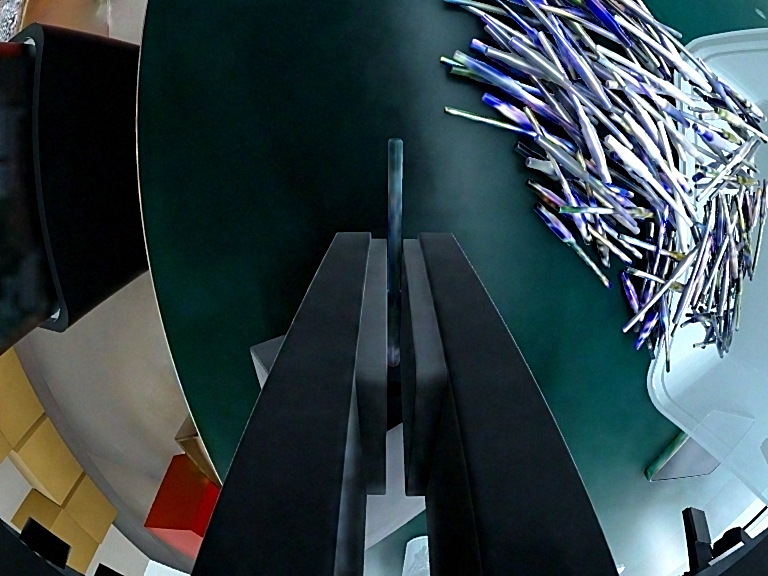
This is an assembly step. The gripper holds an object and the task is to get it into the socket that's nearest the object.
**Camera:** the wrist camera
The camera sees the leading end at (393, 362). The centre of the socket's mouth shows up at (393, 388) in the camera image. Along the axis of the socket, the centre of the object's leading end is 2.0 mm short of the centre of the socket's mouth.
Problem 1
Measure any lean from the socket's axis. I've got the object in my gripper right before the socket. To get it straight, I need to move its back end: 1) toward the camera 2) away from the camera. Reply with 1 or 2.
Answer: 2

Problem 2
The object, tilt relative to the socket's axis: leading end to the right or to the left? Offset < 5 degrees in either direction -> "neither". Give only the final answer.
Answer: neither

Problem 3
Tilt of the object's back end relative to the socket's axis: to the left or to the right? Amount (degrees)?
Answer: 1 degree right

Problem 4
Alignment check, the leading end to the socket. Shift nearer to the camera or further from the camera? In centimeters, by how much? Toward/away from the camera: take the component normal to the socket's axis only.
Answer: 0.7 cm nearer

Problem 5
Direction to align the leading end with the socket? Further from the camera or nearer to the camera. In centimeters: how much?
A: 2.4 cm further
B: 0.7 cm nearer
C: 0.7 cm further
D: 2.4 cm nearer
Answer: B
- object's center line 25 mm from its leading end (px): (394, 277)
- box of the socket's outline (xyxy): [381, 381, 405, 396]
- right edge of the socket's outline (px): (405, 388)
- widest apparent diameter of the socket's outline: 24 px
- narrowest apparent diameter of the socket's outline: 15 px
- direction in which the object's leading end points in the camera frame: [0.01, 0.79, 0.61]
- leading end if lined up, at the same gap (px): (393, 382)
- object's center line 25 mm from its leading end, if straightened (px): (390, 263)
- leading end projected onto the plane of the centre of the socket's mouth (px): (393, 369)
